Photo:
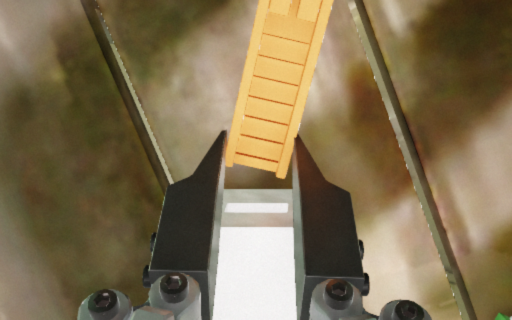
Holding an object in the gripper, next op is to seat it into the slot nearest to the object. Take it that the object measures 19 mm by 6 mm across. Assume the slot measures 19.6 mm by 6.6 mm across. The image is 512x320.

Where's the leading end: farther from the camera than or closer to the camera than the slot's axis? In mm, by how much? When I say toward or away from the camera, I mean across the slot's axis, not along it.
closer, 2 mm
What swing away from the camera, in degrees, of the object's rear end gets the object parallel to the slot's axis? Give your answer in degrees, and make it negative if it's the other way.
4
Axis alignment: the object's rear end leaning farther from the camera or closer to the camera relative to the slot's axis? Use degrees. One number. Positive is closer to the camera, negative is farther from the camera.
4
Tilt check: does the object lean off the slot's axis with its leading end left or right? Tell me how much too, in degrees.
left, 15°
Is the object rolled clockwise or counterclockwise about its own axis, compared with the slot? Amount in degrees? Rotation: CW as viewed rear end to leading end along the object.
counterclockwise, 4°
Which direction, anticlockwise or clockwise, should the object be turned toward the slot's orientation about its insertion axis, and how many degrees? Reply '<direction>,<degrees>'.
clockwise,4
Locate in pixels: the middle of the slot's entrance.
(256, 207)
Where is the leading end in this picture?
(254, 169)
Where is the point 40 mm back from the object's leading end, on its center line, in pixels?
(286, 38)
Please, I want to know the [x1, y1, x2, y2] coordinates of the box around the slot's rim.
[223, 203, 288, 212]
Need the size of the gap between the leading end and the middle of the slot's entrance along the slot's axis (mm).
14 mm
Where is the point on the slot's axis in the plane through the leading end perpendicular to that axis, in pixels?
(254, 166)
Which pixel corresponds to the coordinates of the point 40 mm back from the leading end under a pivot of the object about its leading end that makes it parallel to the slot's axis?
(246, 33)
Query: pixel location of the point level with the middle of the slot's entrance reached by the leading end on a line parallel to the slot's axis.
(256, 210)
